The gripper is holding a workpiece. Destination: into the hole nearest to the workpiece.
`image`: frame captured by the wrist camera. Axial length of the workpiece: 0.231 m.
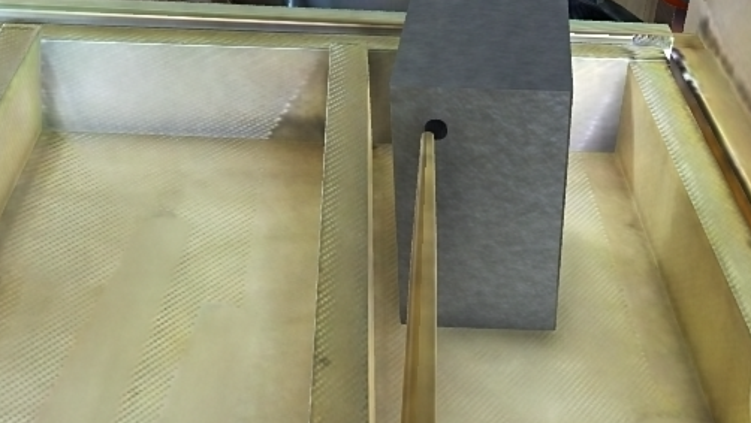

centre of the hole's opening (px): [435, 129]
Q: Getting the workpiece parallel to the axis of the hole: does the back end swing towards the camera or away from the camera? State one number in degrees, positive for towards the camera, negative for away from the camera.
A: +1
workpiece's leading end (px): [427, 137]
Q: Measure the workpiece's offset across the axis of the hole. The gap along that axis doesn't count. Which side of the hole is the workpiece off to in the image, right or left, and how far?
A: Left, 1.6 mm
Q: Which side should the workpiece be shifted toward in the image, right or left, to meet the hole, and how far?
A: Right, 1.6 mm
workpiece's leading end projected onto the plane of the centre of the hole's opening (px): [429, 128]
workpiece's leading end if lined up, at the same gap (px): [434, 138]
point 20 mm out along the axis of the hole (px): [429, 174]
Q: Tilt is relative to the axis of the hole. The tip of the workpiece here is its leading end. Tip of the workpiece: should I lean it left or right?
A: Right.
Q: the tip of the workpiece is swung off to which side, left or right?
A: left
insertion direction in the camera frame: [0.03, -0.64, 0.77]
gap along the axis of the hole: 4.3 mm
